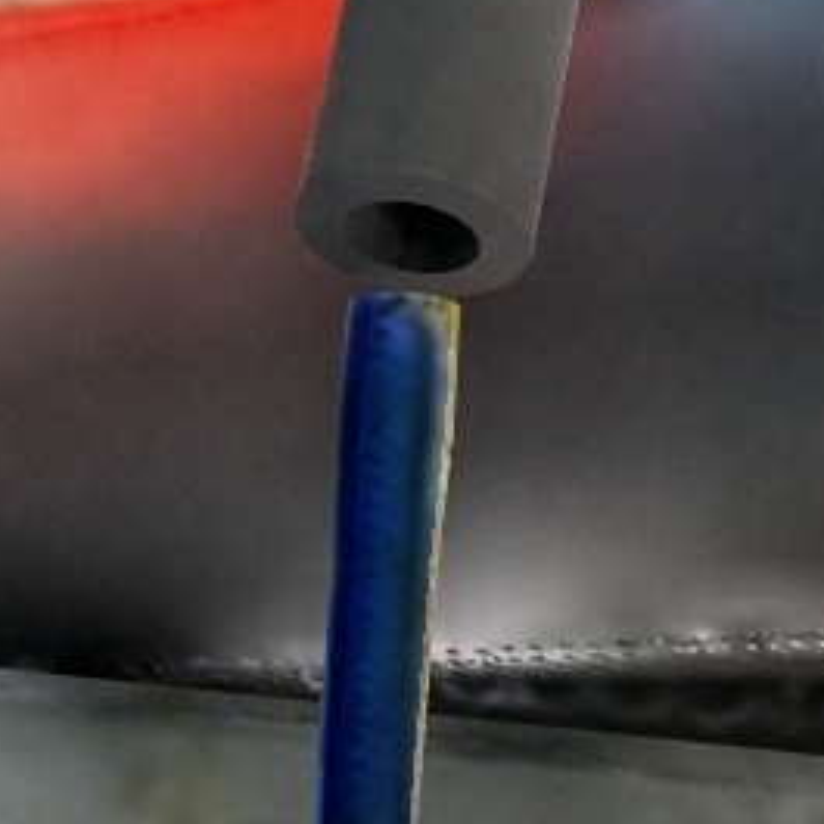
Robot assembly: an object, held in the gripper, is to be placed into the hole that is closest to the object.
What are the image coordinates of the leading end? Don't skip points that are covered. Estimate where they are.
(404, 304)

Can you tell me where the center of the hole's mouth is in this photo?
(411, 238)

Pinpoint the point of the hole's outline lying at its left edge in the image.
(341, 224)

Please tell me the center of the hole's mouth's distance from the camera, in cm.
10.0 cm

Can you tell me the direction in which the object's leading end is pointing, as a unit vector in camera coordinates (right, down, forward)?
[0.08, -1.00, 0.04]

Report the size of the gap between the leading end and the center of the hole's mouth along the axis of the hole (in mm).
4.1 mm

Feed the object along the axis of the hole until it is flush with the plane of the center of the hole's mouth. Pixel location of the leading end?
(414, 253)

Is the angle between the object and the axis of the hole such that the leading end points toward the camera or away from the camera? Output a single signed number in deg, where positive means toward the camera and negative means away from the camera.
+13

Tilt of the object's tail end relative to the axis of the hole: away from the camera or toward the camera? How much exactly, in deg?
Away, 13°

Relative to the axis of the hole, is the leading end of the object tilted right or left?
Left

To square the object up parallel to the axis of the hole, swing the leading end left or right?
Right

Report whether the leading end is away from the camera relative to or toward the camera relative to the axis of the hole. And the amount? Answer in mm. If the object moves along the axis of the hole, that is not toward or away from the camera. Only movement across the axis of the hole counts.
Away, 2.0 mm

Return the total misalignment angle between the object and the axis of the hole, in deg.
15°
